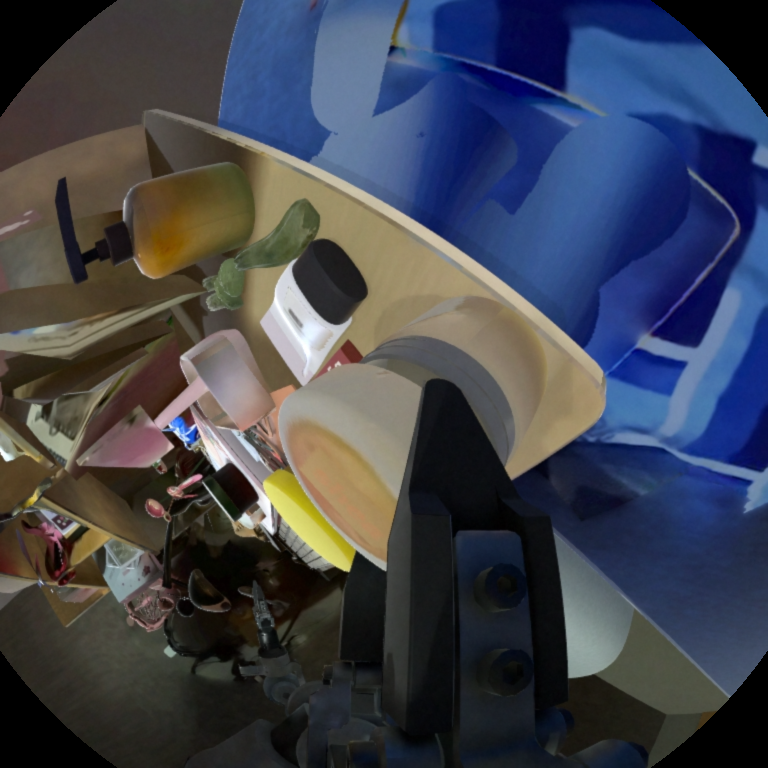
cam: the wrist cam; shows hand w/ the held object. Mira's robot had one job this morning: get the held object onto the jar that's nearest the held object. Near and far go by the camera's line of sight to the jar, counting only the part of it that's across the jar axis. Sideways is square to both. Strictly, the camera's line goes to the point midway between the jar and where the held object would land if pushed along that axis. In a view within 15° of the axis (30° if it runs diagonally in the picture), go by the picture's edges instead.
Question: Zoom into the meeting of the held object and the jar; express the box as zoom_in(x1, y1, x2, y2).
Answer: zoom_in(230, 200, 670, 640)
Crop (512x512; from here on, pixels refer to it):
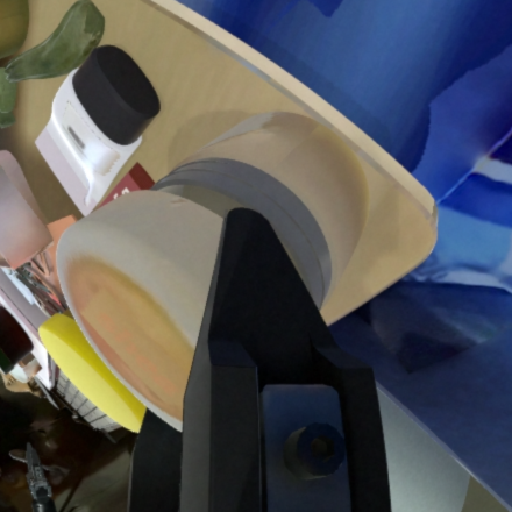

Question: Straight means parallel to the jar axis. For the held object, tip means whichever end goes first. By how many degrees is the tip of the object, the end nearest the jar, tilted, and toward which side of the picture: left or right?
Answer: 3° to the right

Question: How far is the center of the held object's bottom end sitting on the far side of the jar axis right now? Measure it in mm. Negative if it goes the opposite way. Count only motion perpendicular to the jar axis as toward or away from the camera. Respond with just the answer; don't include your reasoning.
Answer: -6

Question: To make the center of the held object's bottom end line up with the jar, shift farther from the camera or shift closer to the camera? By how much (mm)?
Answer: Farther, 6 mm
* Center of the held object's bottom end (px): (192, 317)
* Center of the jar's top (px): (213, 276)
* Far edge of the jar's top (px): (179, 313)
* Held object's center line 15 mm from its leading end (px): (151, 356)
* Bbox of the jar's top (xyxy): [134, 179, 311, 351]
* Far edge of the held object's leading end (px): (156, 352)
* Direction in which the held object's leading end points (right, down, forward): [0.65, -0.46, 0.61]
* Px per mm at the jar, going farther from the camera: 2.0
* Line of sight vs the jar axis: 55°
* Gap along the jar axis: 18 mm
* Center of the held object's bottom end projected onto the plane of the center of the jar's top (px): (231, 274)
